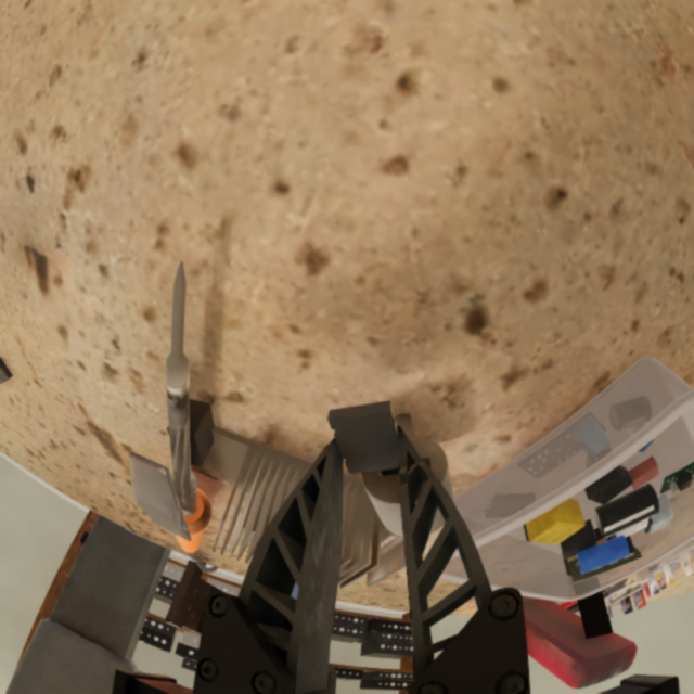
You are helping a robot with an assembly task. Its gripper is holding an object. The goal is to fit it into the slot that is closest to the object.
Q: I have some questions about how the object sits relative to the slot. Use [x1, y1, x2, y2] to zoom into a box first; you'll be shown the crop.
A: [310, 380, 470, 540]
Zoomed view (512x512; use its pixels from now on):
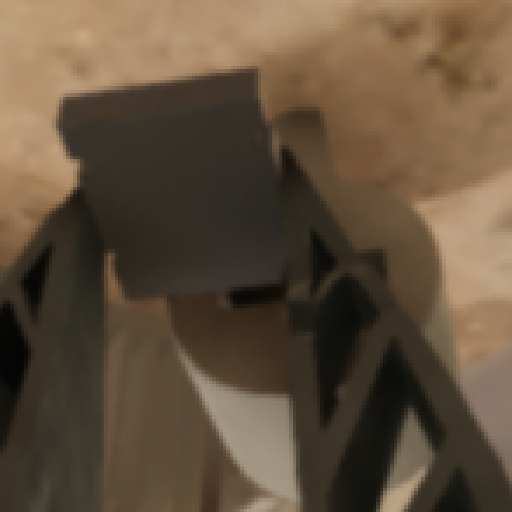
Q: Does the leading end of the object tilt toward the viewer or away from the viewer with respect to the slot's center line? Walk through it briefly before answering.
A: Leading end at (220, 294)
20 mm back along its center line: (177, 161)
If it were straight, that would be at (170, 175)
The difference has a component of 11.2 px away from the viewer
At about 7.0 px/mm, that's 11.2 / 7.0 = 1.6 mm
Its back end leans asin(1.6 / 20) = 5° that way, so its leading end points toward the viewer
Answer: Toward
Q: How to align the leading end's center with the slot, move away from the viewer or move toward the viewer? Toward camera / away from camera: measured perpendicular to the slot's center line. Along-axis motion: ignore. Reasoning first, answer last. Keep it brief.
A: Leading end at (220, 294), slot at (301, 279)
Gap along the axis ≈ 8.7 mm
Pushed straight in, it lands at (238, 337)
Its miss has a component of 32.4 px toward the viewer
Scale that way ≈ 6.65 px/mm
Offset = 32.4 / 6.65 = 4.9 mm
Answer: Away
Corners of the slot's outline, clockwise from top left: (218, 273), (384, 247), (387, 285), (217, 309)
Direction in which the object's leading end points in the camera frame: [0.26, 0.86, 0.43]
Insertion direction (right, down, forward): [0.30, 0.81, 0.50]
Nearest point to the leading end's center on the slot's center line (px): (286, 234)
